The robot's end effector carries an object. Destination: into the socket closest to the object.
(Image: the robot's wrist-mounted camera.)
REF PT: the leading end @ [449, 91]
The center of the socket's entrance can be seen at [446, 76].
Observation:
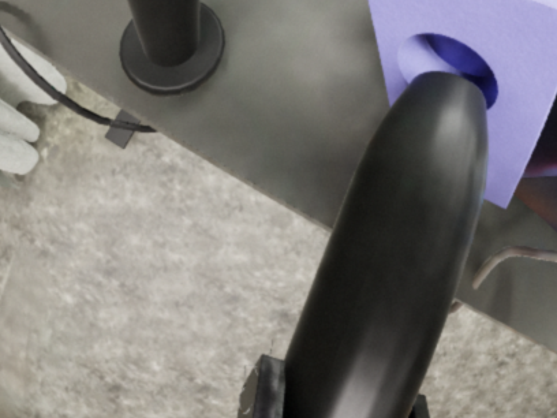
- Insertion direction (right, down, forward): [0.51, -0.83, 0.23]
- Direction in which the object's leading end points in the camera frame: [0.34, -0.92, 0.16]
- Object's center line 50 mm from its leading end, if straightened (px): [373, 221]
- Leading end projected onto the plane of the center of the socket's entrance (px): [458, 75]
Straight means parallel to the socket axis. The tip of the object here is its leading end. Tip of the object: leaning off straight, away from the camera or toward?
Toward
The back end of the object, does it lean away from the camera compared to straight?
Yes
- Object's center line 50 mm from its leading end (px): [402, 238]
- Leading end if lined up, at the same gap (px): [436, 92]
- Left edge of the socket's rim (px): [398, 49]
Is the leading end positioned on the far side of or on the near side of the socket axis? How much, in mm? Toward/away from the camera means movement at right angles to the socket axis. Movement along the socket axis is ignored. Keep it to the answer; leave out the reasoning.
Near side, 4 mm
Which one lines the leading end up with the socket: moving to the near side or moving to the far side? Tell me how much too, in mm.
Far side, 4 mm
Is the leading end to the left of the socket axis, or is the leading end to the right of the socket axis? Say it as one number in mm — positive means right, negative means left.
3
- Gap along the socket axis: 8 mm
